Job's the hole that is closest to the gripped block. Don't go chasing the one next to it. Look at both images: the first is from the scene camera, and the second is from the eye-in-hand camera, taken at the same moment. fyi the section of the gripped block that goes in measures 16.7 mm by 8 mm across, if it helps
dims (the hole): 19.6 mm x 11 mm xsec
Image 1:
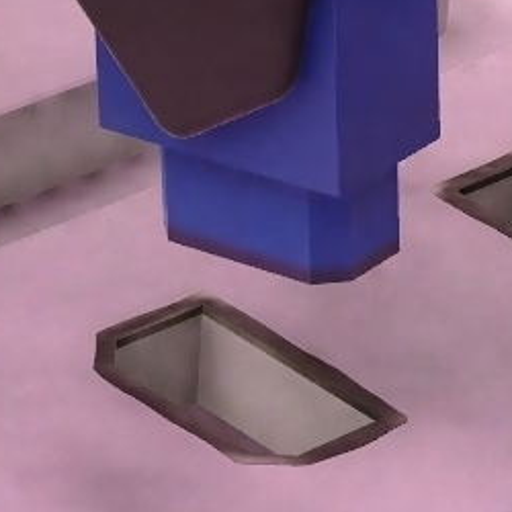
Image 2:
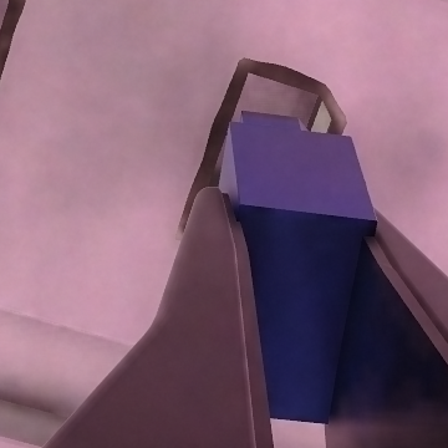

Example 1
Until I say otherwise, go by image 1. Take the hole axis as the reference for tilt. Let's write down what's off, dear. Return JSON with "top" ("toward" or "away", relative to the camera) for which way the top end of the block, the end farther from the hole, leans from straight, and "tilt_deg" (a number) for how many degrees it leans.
{"top": "away", "tilt_deg": 4.3}

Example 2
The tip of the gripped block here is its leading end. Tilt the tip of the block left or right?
Left

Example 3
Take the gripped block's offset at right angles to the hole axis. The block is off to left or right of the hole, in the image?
Right

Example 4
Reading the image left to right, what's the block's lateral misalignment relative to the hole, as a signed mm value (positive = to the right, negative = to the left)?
+2 mm

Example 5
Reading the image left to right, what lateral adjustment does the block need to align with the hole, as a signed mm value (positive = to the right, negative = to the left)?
-2 mm

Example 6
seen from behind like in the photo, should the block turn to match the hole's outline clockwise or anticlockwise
clockwise

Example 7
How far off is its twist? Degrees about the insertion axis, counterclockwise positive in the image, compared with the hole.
+10.6

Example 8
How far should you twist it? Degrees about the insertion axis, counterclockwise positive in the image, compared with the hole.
-10.6
